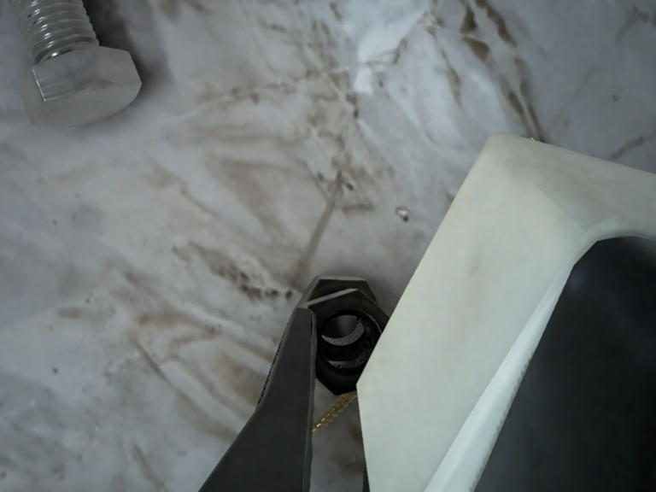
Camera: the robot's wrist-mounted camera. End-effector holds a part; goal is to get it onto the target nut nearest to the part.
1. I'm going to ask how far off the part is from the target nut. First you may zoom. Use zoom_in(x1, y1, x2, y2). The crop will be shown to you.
zoom_in(250, 230, 430, 410)
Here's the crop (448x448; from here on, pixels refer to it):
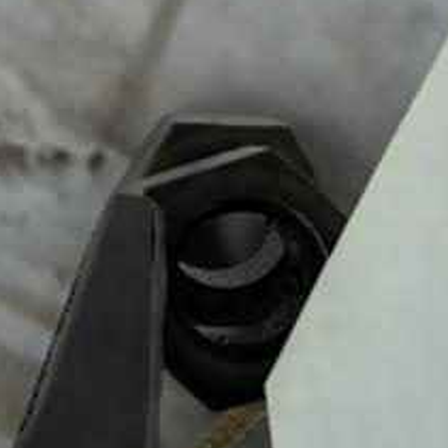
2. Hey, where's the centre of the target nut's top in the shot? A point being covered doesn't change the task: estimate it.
(228, 227)
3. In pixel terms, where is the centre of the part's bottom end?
(223, 268)
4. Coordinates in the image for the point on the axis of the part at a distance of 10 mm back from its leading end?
(242, 279)
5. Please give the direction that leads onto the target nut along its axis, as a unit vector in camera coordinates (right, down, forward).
[-0.13, -0.04, 0.99]
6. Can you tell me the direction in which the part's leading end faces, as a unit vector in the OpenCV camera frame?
[-0.15, 0.04, 0.99]
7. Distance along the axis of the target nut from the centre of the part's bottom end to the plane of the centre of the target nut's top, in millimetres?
Unclear from nearly end-on: roughly 0 to 18 mm. A look from the side would settle it.
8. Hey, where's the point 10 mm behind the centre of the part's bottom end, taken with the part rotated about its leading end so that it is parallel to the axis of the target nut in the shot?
(239, 288)
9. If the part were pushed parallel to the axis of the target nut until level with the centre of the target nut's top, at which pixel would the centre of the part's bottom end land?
(207, 250)
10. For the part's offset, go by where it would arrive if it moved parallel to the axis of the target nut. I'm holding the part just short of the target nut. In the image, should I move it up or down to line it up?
up
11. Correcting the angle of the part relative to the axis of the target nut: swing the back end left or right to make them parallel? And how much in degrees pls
left, 1.5°
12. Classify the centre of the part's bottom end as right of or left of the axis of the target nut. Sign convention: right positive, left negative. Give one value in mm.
-2.1
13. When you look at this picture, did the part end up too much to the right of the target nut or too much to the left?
left
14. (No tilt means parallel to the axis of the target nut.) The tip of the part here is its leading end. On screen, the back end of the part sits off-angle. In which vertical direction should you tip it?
Down
